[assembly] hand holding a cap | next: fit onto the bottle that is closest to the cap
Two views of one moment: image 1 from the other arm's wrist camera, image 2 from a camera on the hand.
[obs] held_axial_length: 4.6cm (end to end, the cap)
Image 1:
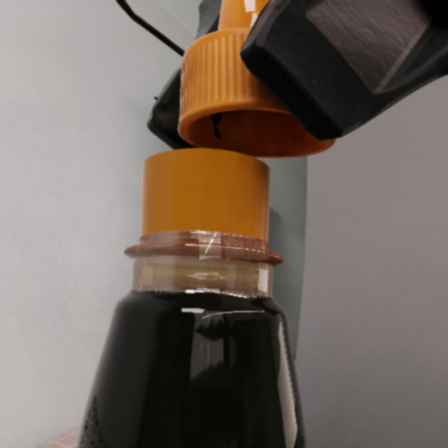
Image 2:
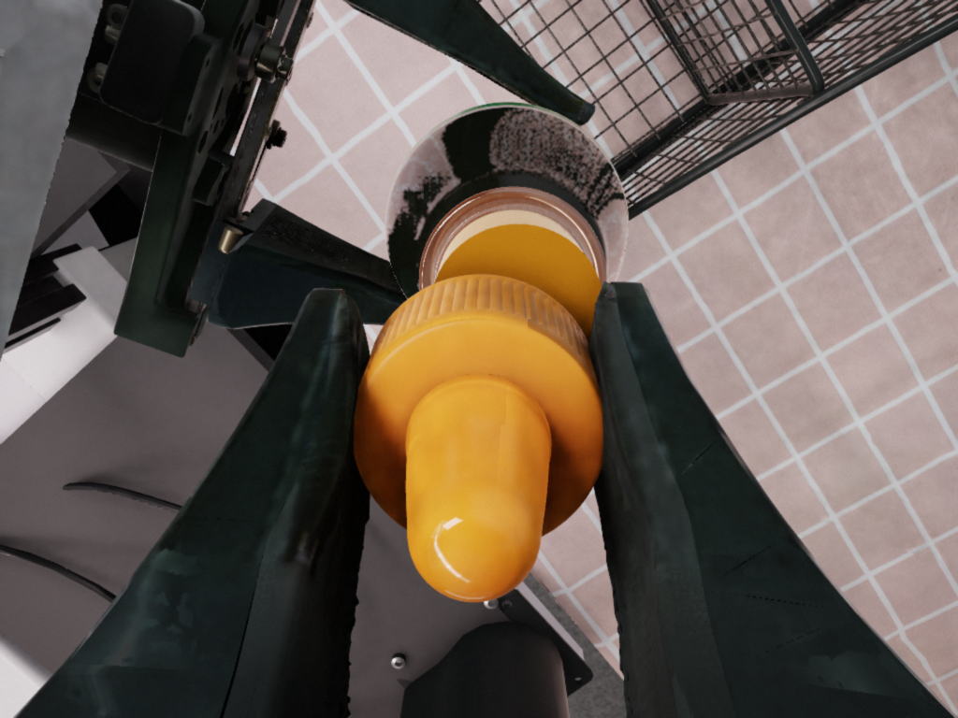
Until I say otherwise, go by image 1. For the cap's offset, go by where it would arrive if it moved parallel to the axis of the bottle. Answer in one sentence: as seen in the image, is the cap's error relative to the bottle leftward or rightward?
Its error is rightward.
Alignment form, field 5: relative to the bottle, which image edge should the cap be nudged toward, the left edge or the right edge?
Left edge
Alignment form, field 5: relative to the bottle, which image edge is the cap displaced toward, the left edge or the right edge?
Right edge
